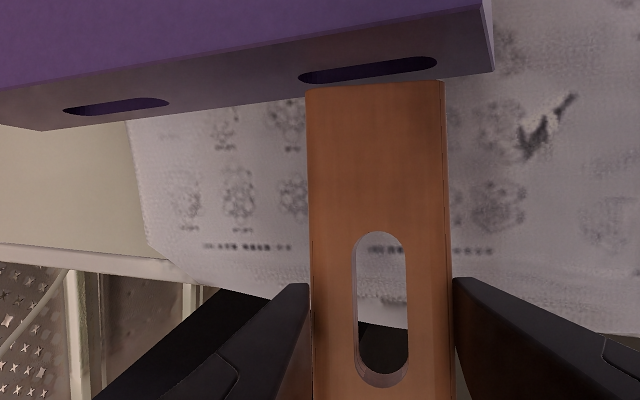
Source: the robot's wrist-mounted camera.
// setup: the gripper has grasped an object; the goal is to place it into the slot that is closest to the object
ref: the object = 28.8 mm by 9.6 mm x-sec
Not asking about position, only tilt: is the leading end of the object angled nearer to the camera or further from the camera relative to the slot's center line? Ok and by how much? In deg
0°
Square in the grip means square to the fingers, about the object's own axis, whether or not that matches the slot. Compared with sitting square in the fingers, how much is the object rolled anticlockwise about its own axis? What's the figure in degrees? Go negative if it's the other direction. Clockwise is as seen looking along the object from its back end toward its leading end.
11
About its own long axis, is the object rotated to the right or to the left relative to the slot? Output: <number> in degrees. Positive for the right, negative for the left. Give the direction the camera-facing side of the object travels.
11
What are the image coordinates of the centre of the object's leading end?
x=373, y=89
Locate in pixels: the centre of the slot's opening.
x=365, y=71
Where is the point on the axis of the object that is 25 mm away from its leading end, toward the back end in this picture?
x=377, y=209
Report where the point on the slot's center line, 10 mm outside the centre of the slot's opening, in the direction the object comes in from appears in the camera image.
x=367, y=118
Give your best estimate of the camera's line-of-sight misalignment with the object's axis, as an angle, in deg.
77
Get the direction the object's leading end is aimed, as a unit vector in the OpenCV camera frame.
[-0.03, -1.00, 0.04]
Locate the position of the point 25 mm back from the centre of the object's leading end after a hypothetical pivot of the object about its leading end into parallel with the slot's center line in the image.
x=379, y=209
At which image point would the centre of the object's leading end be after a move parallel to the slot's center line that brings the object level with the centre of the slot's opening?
x=373, y=70
